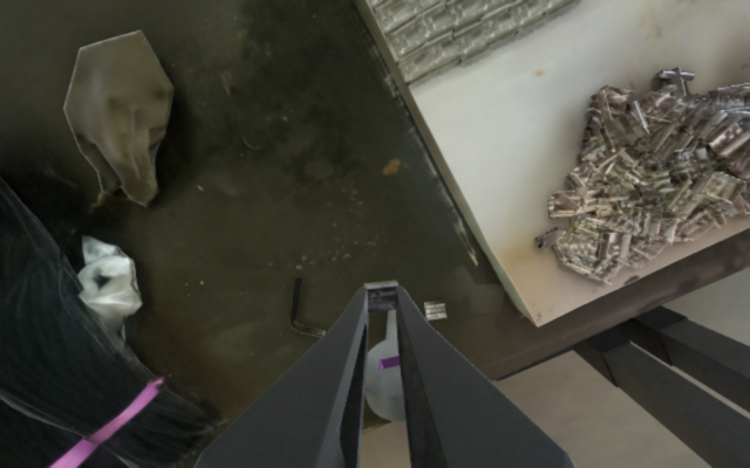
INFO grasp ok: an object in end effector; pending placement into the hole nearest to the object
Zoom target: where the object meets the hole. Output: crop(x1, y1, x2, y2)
crop(300, 240, 460, 400)
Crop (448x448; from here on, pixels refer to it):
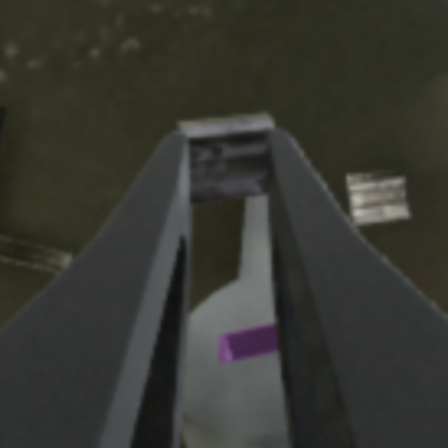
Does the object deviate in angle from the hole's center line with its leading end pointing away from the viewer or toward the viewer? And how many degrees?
4° away
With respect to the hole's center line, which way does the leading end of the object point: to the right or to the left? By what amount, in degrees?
14° left
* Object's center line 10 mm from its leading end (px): (226, 140)
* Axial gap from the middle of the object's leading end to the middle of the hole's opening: 28.1 mm
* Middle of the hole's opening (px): (273, 337)
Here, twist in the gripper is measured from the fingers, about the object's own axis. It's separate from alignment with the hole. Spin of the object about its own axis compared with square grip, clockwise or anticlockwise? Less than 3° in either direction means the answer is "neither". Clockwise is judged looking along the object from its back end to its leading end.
Anticlockwise
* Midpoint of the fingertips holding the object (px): (228, 159)
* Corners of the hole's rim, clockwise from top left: (225, 335), (320, 314), (324, 339), (224, 361)
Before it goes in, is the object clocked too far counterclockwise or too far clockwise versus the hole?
counterclockwise
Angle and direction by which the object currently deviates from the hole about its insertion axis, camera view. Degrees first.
12° counterclockwise
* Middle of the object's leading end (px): (228, 195)
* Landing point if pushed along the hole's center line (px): (272, 339)
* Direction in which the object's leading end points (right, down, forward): [0.04, 0.98, 0.22]
